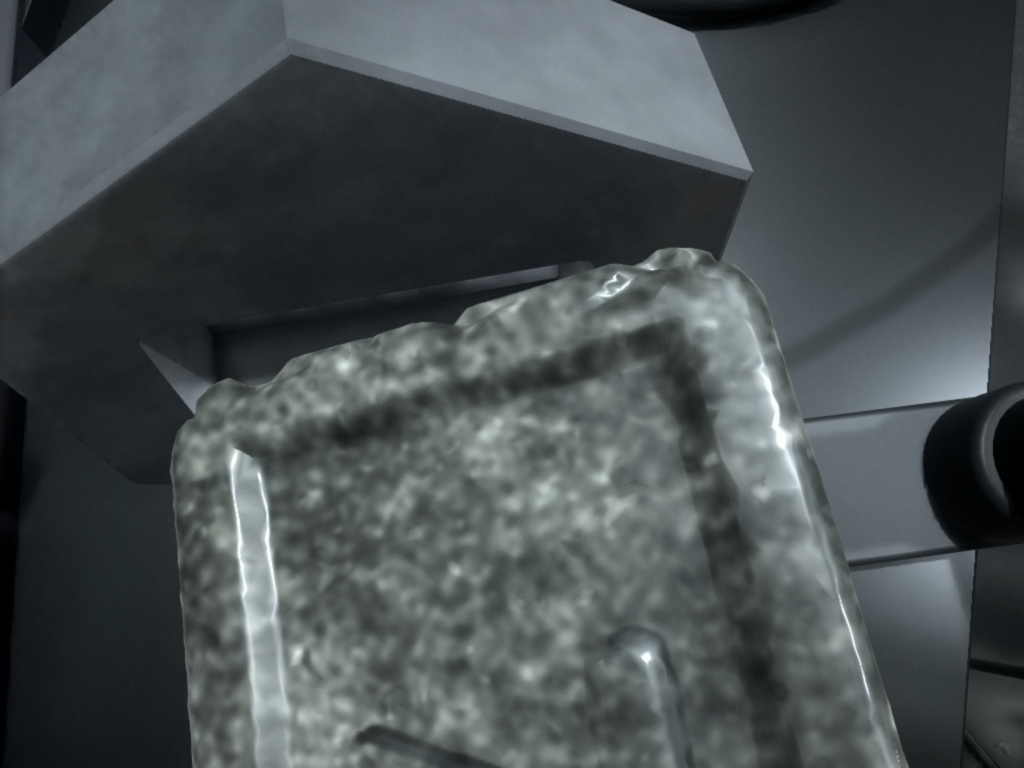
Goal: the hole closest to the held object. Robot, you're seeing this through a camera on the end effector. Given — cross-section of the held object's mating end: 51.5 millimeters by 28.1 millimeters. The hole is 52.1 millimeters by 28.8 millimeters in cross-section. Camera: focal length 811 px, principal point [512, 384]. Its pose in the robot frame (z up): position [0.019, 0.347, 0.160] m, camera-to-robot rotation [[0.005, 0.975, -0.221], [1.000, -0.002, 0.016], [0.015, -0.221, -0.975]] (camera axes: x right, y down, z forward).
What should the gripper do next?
Tilt the held object's back end 9° toward the viewer, pivoting on its leading end. Twist it 17° clockwise, as seen from its back end. Move the held object 0.009 m to the left and 0.021 m away from the viewer. Then push it straight in.
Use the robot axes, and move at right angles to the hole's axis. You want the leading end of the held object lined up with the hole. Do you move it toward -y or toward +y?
-y
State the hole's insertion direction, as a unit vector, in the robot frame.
[-0.95, -0.19, -0.24]
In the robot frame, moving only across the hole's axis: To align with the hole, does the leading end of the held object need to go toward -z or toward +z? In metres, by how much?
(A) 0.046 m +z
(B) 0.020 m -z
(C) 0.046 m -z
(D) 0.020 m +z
B
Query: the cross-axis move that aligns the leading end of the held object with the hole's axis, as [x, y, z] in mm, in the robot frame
[6.9, -9.2, -20.1]
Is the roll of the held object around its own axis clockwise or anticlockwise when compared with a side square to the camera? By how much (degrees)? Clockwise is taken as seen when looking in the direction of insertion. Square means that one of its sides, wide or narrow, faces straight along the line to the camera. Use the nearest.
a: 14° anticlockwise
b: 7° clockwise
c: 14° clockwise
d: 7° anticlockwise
a
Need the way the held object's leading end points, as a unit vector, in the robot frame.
[-0.98, -0.20, -0.09]
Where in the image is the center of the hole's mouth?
[387, 359]
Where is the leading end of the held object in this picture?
[474, 349]
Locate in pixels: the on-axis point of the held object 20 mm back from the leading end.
[517, 556]
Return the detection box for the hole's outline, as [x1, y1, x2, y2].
[126, 256, 600, 442]
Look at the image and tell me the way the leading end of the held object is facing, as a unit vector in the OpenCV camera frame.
[-0.20, -0.93, 0.30]
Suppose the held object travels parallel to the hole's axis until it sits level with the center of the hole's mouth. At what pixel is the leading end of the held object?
[453, 246]
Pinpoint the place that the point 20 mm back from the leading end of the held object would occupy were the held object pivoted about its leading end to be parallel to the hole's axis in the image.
[515, 550]
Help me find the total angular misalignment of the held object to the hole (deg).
9
